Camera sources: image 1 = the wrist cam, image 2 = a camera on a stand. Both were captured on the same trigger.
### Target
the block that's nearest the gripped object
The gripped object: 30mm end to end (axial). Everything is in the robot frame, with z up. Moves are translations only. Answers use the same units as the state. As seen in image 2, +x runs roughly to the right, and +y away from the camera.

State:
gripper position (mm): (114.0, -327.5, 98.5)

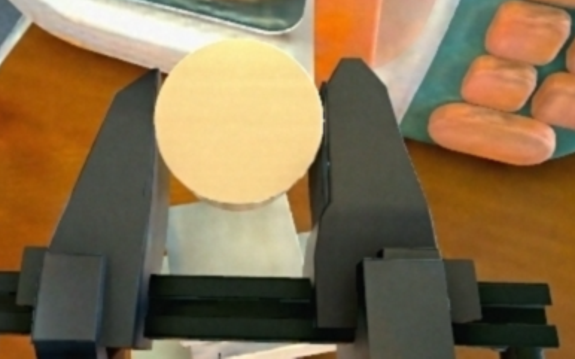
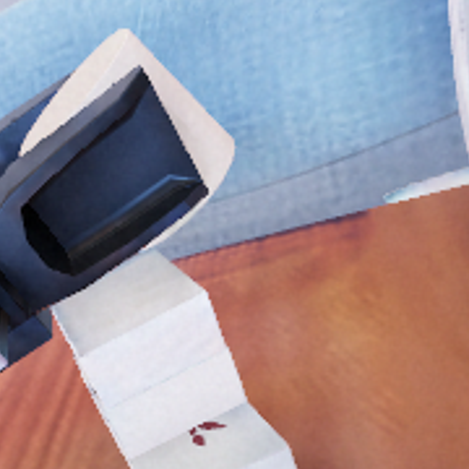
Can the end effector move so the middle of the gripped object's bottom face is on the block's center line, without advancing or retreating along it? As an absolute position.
(95.4, -328.7, 98.5)
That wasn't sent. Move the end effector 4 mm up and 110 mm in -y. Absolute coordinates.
(114.0, -437.5, 102.5)
